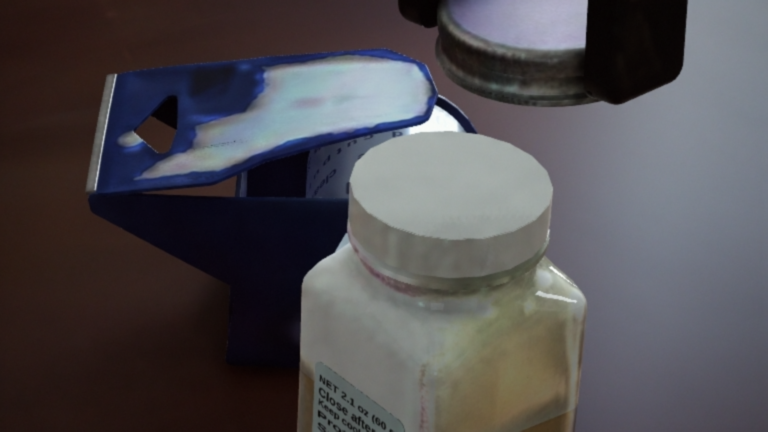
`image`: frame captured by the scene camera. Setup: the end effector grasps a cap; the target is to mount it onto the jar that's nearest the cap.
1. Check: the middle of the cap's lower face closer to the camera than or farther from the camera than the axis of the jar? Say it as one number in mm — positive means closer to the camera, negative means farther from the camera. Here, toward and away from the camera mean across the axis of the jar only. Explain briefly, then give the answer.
Leading end at [553, 50], jar at [451, 183]
Gap along the axis ≈ 26.0 mm
Pushed straight on, it lands at [543, 168]
Its miss has a component of 22.2 px farther from the camera
Scale that way ≈ 2.78 px/mm
Offset = 22.2 / 2.78 = 8.0 mm
Final answer: -8.0
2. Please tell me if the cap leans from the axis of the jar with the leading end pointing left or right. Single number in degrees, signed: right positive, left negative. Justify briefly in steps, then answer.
Leading end at [553, 50]
10 mm back along its center line: [552, 3]
If it were straight, that would be at [557, 3]
The difference has a component of 5.1 px left
At about 5.4 px/mm, that's 5.1 / 5.4 = 0.9 mm
Its top leans asin(0.9 / 10) = 5° that way, so its leading end points right
Final answer: 5
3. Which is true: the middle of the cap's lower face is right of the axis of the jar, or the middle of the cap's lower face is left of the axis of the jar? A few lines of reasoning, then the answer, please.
Leading end at [553, 50], jar at [451, 183]
Gap along the axis ≈ 26.0 mm
Pushed straight on, it lands at [543, 168]
Its miss has a component of 90.7 px right
Scale that way ≈ 5.23 px/mm
Offset = 90.7 / 5.23 = 17.3 mm
Final answer: Right
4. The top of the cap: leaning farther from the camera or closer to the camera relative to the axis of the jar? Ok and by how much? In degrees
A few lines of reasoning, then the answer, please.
Leading end at [553, 50]
10 mm back along its center line: [552, 3]
If it were straight, that would be at [557, 3]
The difference has a component of 0.6 px farther from the camera
At about 2.58 px/mm, that's 0.6 / 2.58 = 0.2 mm
Its top leans asin(0.2 / 10) = 1° that way, so its leading end points closer to the camera
Final answer: Farther, 1°
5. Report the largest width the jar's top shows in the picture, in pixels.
201 px
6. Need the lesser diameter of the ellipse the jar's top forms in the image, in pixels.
107 px
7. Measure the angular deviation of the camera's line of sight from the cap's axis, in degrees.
62°
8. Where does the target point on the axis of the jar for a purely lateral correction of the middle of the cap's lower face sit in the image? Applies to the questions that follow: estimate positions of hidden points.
[459, 65]
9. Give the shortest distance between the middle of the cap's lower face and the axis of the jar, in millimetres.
19.1 mm
